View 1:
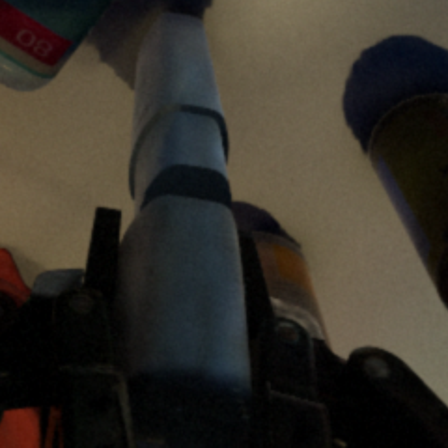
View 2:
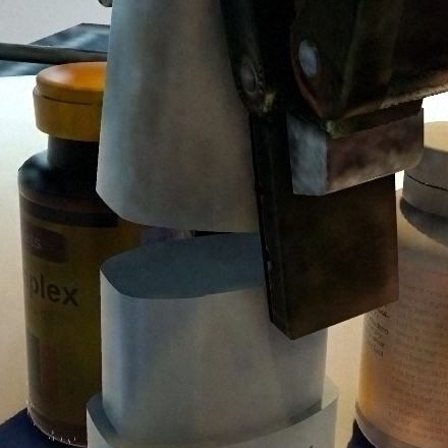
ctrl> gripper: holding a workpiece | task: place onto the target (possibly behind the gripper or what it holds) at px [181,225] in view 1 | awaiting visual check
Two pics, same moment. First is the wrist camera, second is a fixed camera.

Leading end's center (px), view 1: (175, 260)
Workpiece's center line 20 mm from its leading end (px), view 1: (174, 329)
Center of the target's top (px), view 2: (220, 261)
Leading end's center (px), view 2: (236, 200)
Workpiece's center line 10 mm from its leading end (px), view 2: (243, 144)
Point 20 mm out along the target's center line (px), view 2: (222, 151)
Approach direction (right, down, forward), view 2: [-0.06, 0.95, 0.30]
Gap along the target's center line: 11.5 mm
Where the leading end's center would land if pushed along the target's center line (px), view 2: (234, 262)
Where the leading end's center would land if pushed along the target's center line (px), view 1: (174, 229)
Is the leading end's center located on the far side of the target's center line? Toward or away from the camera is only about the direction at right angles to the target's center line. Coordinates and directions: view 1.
Yes
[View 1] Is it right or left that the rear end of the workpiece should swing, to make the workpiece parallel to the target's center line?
Right
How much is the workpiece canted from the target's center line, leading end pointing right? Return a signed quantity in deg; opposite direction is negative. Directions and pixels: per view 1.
3
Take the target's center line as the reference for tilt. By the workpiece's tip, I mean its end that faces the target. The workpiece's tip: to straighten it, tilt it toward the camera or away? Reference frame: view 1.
Away, by 5°.
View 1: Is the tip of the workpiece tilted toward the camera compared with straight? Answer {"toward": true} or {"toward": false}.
{"toward": true}
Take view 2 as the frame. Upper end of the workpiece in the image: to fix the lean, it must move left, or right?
left
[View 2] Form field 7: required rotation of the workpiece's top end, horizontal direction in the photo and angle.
Left, 5°
